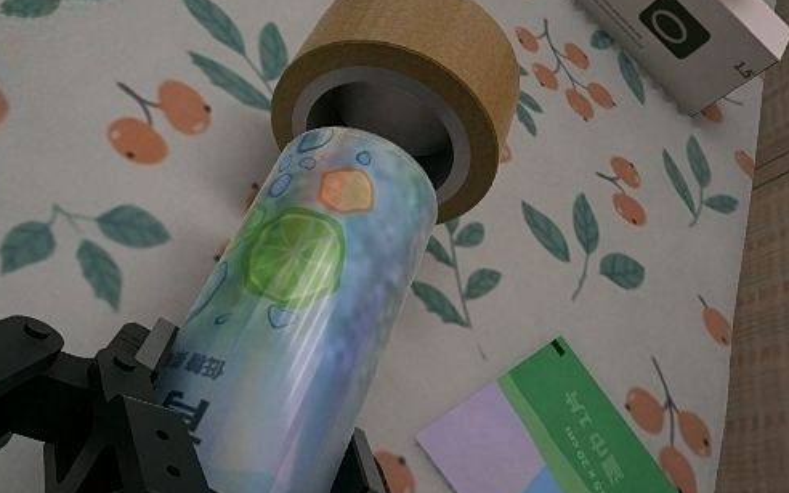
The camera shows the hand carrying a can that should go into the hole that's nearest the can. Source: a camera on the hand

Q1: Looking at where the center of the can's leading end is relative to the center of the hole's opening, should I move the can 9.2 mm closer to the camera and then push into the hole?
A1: No. That move goes the wrong way. Tilt the can's rear end 6.4° closer to the camera, pivoting on its leading end. Move the can 9.2 mm farther from the camera. Then slide it straight in.
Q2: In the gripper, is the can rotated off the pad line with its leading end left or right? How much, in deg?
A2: 0.4° right
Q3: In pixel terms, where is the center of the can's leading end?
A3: (361, 180)
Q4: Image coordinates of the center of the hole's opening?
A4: (376, 147)
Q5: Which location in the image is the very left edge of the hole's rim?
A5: (307, 115)
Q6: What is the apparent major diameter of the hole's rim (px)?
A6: 153
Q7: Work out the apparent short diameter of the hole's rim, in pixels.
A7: 113
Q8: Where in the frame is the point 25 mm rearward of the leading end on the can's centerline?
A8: (333, 238)
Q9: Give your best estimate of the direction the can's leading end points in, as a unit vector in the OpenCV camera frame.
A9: [0.41, -0.80, 0.44]
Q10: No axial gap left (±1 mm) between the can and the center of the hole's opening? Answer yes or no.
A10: no
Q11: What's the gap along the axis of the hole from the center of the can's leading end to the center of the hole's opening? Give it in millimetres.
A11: 26.3 mm
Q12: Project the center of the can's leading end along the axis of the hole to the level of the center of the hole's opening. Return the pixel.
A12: (385, 130)
